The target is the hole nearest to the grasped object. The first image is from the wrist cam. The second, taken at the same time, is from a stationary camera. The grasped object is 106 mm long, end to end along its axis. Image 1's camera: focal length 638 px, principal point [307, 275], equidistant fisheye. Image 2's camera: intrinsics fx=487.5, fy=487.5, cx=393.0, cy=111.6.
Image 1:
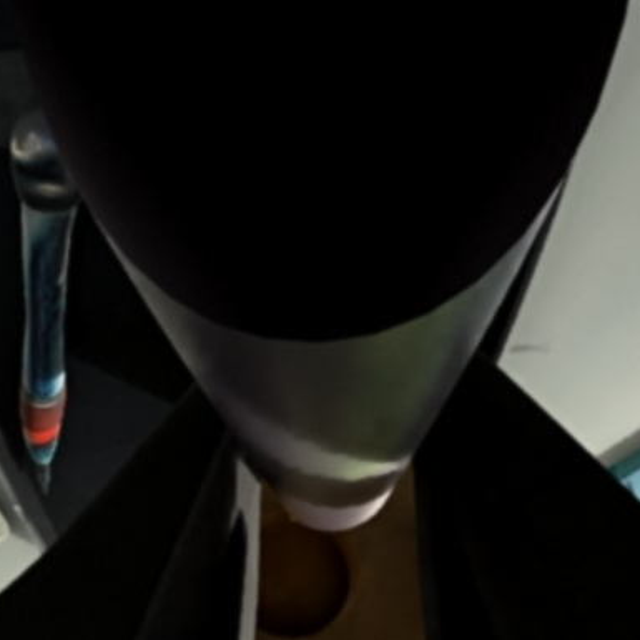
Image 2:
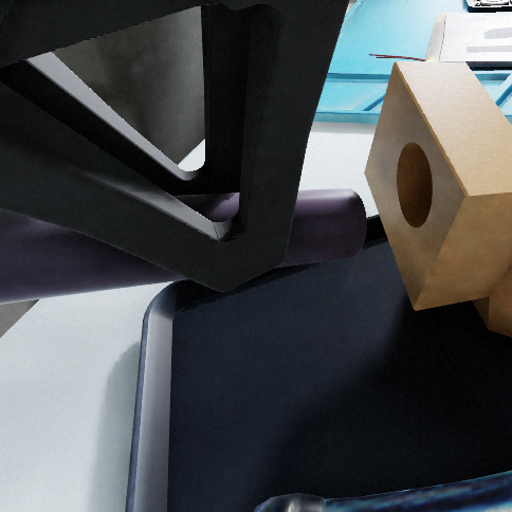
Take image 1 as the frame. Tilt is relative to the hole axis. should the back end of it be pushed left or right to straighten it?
right
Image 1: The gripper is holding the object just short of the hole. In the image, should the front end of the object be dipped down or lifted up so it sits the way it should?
down
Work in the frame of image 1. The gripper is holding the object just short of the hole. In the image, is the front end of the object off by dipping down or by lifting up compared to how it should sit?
up
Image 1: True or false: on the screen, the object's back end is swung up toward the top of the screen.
False
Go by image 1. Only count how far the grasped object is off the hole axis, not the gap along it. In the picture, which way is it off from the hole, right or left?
right
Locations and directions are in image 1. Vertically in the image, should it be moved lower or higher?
Lower
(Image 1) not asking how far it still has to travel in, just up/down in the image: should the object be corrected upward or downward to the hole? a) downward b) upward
a
